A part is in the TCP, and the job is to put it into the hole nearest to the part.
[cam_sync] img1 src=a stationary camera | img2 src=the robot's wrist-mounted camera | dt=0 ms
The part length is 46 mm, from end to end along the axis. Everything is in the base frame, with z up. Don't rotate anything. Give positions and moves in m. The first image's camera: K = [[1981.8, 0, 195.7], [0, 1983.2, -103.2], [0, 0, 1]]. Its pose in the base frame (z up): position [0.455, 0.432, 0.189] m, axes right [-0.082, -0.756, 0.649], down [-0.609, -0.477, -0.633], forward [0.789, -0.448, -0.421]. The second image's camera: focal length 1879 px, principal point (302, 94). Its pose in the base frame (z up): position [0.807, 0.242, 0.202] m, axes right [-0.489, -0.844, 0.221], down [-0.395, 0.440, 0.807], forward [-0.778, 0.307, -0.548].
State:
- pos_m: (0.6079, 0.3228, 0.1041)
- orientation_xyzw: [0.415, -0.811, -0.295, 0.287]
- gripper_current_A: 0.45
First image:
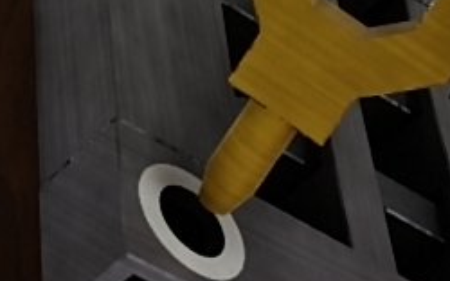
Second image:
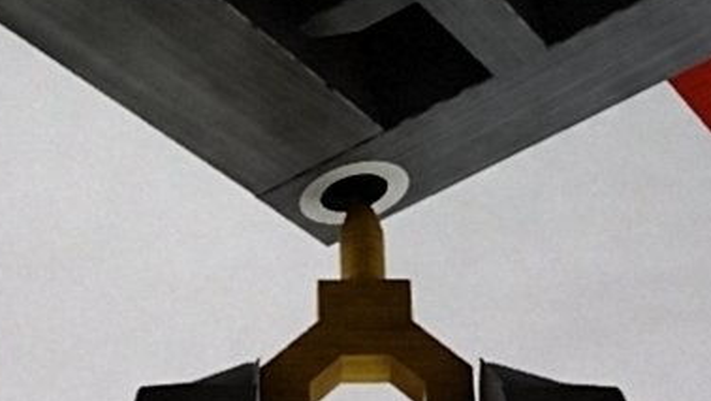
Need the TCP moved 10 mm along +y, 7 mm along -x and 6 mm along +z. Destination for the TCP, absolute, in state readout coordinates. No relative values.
(0.6009, 0.3328, 0.1101)
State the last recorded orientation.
[0.415, -0.811, -0.295, 0.287]
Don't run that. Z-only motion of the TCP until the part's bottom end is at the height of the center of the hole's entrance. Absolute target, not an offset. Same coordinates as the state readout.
(0.6079, 0.3228, 0.1011)
